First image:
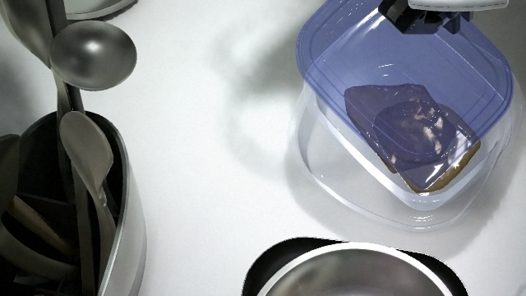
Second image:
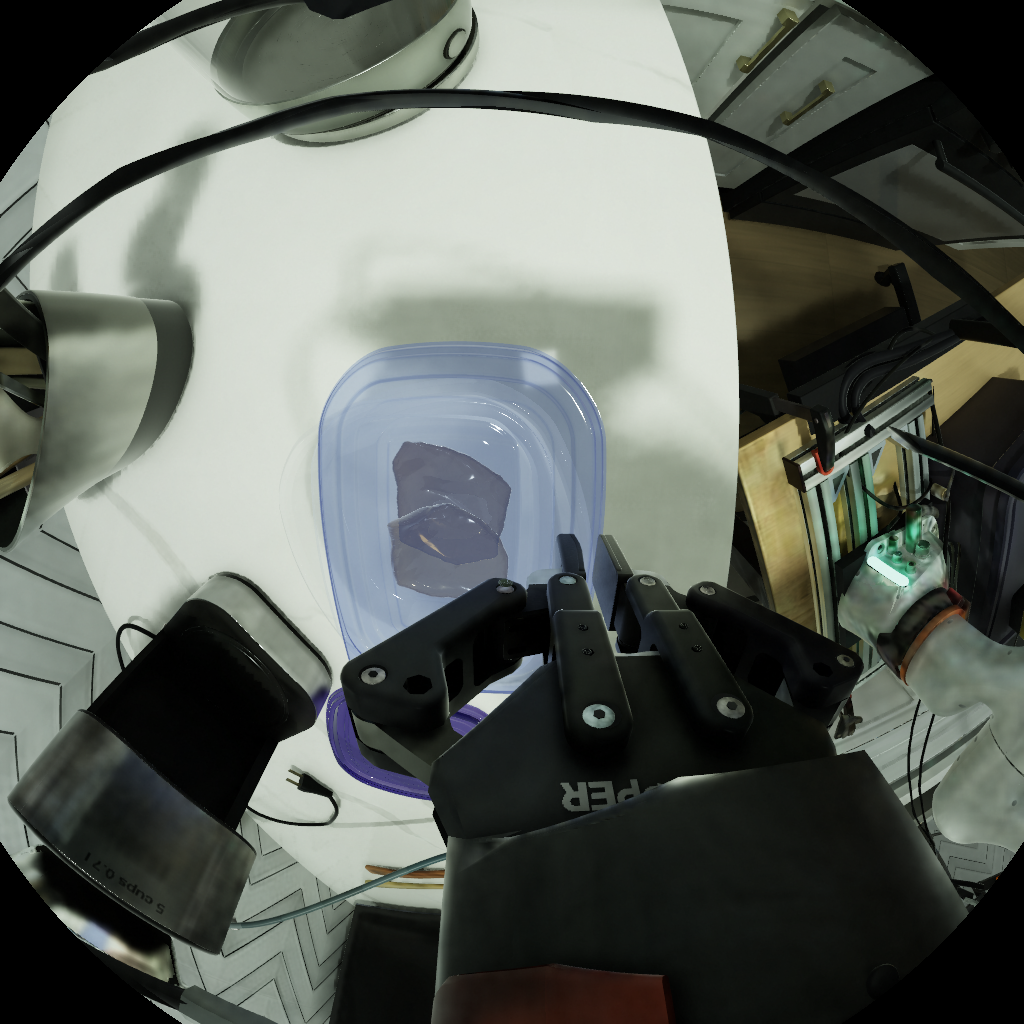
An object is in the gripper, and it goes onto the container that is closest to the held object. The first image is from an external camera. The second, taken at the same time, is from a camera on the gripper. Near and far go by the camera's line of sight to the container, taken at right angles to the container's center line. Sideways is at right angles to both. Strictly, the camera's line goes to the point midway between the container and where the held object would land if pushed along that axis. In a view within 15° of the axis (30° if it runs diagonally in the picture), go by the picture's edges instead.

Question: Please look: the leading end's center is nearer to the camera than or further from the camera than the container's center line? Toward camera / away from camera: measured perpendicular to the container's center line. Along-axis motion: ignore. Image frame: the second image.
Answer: nearer
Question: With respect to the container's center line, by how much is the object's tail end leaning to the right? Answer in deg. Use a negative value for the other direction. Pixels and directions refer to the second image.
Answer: -4
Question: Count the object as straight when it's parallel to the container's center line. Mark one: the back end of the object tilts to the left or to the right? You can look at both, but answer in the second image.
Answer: left
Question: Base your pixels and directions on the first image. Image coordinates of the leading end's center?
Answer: (403, 67)
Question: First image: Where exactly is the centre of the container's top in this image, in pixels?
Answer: (406, 105)
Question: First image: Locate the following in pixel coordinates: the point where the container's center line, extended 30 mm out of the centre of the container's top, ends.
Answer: (407, 89)
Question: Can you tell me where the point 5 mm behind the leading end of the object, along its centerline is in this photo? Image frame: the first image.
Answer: (402, 65)
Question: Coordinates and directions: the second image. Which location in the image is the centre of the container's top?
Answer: (427, 565)
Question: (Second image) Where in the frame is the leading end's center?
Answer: (452, 544)
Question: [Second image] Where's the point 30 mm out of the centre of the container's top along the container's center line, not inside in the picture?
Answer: (414, 599)
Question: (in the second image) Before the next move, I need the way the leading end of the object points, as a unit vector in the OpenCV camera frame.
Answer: [0.08, -0.33, 0.94]
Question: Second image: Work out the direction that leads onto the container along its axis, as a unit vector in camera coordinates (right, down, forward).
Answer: [0.01, -0.36, 0.93]
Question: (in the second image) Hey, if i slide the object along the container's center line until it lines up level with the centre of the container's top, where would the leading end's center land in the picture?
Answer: (457, 529)
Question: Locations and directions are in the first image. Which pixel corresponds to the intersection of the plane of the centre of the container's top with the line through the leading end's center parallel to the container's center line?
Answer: (403, 75)
